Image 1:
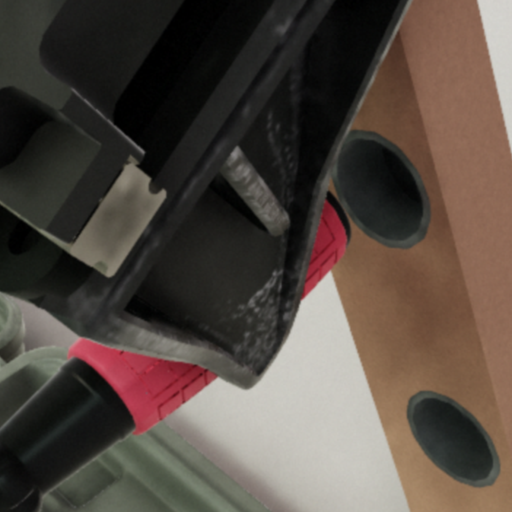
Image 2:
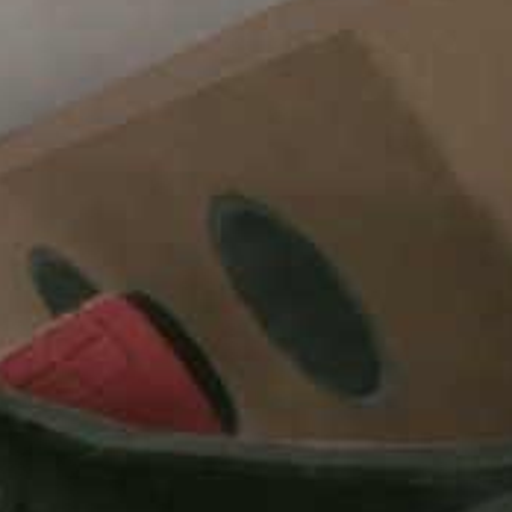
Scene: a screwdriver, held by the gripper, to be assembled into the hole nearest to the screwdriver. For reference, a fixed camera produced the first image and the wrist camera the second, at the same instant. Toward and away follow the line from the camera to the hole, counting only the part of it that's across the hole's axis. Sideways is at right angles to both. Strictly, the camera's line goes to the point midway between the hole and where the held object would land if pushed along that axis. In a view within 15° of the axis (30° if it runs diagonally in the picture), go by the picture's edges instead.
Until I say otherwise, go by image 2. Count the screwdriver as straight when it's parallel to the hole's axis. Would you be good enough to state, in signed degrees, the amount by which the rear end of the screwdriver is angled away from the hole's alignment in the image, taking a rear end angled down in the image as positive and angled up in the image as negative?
-2°
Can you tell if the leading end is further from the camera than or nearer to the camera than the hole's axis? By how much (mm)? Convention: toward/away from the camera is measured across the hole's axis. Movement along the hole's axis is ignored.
2.8 mm nearer
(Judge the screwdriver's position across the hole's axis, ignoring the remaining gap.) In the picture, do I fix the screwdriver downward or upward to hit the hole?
Fix it downward in the picture.
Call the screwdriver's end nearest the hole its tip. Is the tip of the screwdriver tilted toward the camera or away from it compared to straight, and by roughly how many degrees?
Toward the camera, 7°
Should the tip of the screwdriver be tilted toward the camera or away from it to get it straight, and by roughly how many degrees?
Away from the camera, 7°
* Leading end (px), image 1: (321, 208)
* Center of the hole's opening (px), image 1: (378, 190)
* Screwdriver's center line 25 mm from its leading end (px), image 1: (230, 285)
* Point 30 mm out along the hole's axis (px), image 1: (268, 264)
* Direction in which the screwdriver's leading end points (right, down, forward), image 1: [0.69, -0.60, 0.41]
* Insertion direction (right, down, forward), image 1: [0.72, -0.50, 0.48]
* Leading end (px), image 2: (195, 352)
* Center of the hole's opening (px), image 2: (298, 302)
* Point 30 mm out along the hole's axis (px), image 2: (64, 492)
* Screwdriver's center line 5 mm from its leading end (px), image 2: (153, 383)
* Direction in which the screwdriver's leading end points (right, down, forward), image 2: [0.81, -0.55, 0.20]
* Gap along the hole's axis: 12.3 mm
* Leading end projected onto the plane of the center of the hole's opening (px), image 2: (289, 276)
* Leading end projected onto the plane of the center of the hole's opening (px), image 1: (364, 179)
